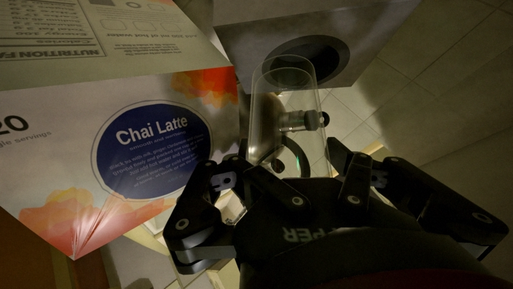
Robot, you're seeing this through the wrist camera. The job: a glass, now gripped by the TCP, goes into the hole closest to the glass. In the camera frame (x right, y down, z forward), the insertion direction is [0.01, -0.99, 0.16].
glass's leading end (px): (282, 74)
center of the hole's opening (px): (302, 69)
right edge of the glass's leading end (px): (312, 69)
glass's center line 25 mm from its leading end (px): (283, 94)
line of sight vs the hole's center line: 57°
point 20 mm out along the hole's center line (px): (303, 85)
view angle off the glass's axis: 57°
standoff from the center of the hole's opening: 6.4 mm
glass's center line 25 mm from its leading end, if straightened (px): (282, 95)
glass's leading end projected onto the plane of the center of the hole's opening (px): (282, 69)
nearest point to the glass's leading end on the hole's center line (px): (302, 74)

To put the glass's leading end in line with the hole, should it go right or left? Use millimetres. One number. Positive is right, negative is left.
22.8

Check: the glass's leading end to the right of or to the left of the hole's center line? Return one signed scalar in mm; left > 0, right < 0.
22.8

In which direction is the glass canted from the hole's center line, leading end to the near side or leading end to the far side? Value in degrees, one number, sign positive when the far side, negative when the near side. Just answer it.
1

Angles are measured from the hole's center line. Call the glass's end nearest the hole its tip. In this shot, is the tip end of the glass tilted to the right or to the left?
It's tilted to the left.

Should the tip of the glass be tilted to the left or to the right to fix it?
The tip should be tilted to the right.
